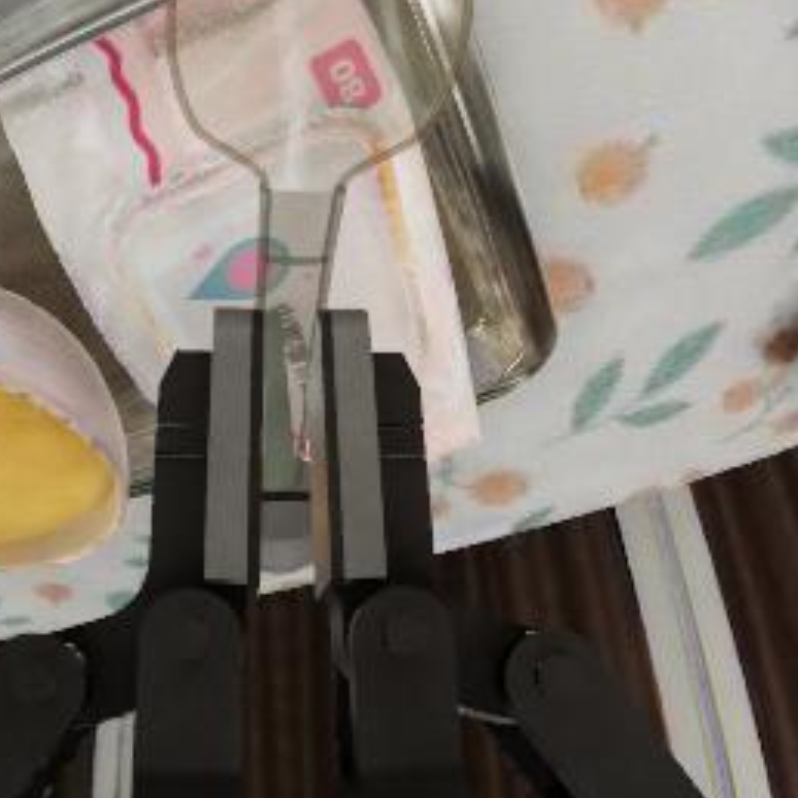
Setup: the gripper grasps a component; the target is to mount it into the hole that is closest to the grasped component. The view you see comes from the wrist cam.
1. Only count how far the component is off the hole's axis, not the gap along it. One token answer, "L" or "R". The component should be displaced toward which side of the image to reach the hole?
R
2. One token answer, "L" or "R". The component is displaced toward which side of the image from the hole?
L
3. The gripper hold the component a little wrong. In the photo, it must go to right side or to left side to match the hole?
Right side
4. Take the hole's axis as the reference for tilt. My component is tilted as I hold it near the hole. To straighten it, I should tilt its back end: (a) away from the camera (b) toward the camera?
a
